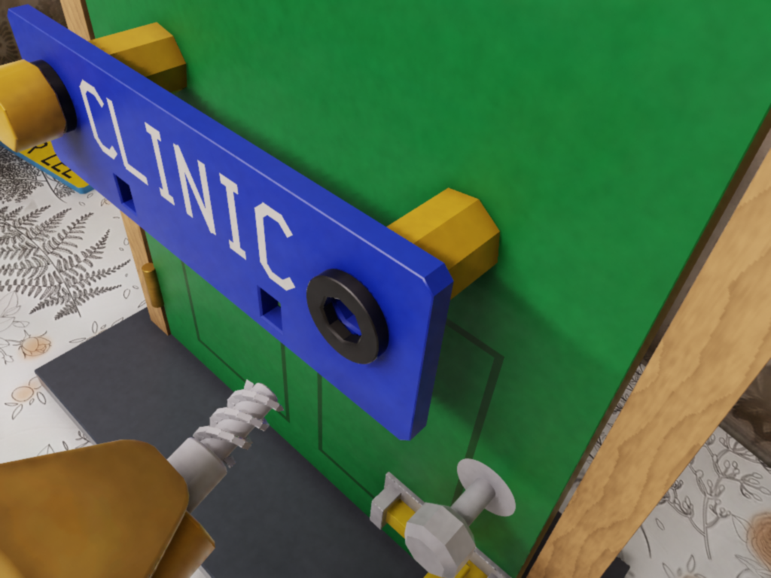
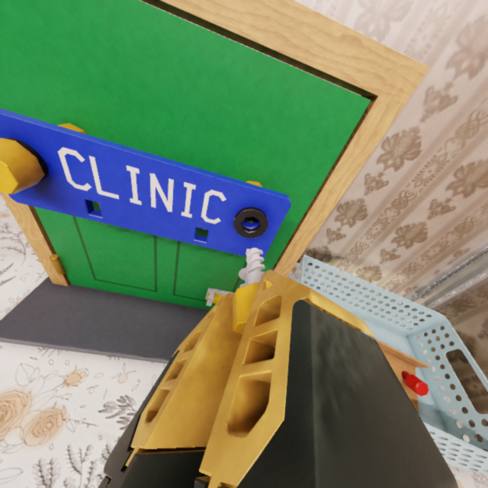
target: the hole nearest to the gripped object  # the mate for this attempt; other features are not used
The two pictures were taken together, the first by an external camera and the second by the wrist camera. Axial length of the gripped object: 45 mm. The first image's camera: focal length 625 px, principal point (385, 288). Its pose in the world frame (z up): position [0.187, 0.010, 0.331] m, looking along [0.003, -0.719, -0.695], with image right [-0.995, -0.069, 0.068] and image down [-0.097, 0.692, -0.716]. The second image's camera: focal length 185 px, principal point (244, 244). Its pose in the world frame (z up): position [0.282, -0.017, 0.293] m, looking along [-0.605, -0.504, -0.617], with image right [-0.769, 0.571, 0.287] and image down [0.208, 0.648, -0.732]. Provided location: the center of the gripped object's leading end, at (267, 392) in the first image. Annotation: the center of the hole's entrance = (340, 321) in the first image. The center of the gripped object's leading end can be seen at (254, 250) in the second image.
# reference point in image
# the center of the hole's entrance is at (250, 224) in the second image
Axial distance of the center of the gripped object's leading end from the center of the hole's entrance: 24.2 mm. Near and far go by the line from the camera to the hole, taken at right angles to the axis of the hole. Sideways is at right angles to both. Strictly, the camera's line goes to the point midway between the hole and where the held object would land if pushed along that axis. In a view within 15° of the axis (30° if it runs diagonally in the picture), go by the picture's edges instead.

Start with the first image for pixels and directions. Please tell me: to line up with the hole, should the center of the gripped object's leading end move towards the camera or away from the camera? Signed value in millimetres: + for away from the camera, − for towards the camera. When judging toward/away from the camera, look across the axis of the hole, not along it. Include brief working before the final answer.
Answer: The first image: leading end at (267, 392), hole at (340, 321)
The second image: leading end at (254, 250), hole at (250, 224)
Let g be the gap along the axis, d the offset away from the first image's camera, and s the offset downward in the first image
s ≈ 3.3 mm
In the first image it looks 21.1 mm out along the axis: 0.88 g + 0.48 d - 0.01 s = 21.1
In the second image it looks 2.3 mm across the axis (right is positive): -0.76 d + 0.65 s = 2.3
Solving: g = 24.1 mm, d = -0.2 mm
So: 0.2

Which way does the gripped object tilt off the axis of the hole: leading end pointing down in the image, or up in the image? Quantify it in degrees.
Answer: up, 10°
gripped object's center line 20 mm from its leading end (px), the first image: (198, 465)
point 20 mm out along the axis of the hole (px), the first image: (273, 368)
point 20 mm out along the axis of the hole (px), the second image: (250, 243)
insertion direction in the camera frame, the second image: [0.04, -0.64, 0.77]
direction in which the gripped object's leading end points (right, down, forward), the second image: [-0.04, -0.76, 0.65]
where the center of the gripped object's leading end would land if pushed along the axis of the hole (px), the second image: (253, 227)
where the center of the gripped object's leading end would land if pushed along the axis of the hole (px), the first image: (348, 332)
